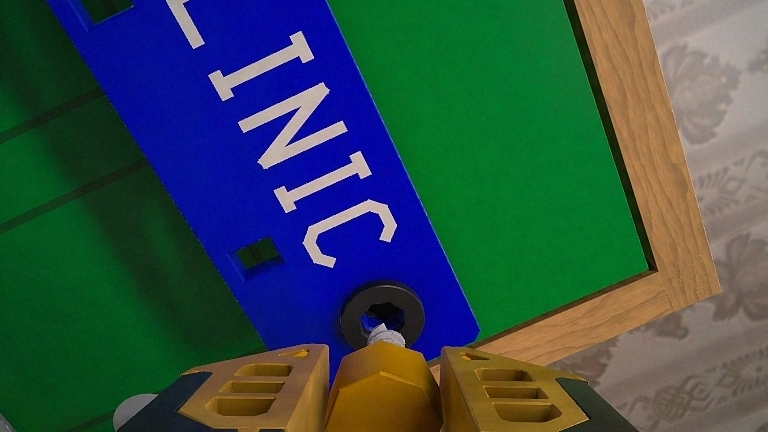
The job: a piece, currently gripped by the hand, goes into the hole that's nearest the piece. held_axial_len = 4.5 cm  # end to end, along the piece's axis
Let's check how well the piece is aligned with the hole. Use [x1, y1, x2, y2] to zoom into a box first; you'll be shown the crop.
[280, 222, 490, 432]
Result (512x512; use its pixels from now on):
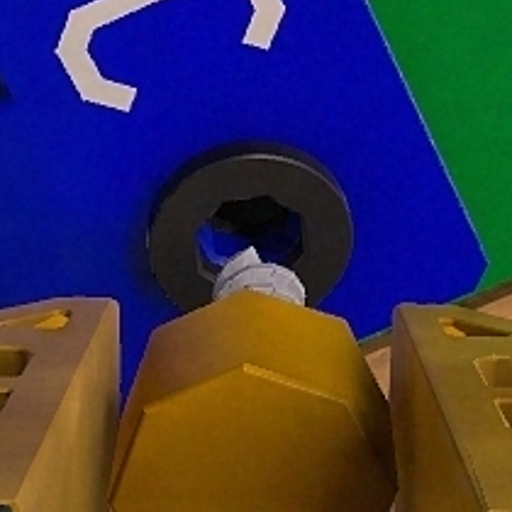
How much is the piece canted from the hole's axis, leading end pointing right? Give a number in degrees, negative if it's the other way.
5
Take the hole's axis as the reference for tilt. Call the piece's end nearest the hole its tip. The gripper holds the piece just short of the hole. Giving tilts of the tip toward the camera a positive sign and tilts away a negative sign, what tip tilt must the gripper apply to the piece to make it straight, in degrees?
+11°
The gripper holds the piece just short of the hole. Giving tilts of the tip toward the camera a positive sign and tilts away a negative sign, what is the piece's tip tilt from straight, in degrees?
-11°
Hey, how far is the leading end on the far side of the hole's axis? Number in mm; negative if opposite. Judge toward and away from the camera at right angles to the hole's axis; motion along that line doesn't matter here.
-1
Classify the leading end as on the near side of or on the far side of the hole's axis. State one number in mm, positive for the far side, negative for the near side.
-1
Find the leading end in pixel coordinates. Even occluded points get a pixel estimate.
(258, 286)
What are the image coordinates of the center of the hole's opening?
(251, 245)
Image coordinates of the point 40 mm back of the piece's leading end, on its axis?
(253, 471)
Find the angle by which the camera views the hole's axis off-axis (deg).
34°
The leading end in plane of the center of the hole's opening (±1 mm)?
No
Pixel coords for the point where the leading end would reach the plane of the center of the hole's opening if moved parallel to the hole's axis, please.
(249, 239)
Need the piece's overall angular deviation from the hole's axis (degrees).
12°
